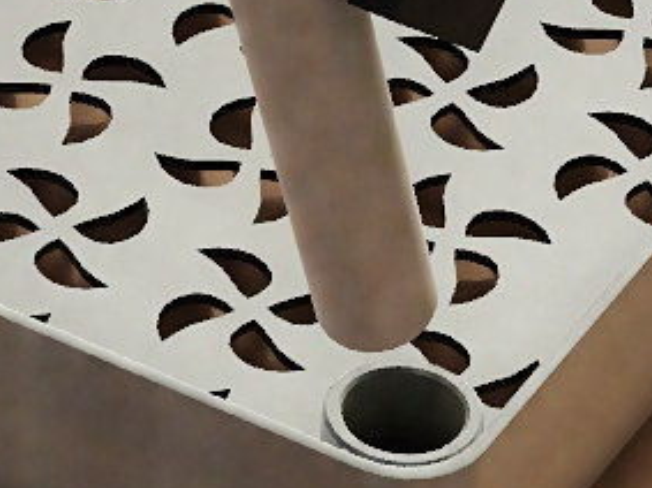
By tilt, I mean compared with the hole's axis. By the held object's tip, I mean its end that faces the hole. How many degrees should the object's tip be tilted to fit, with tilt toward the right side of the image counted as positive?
-10°
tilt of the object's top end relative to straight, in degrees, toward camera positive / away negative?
+18°
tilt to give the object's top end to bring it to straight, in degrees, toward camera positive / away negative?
-18°
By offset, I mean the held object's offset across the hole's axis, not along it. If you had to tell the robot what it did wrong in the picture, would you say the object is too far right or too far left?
I'd say it's too far left.
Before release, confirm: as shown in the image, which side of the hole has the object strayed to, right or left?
Left
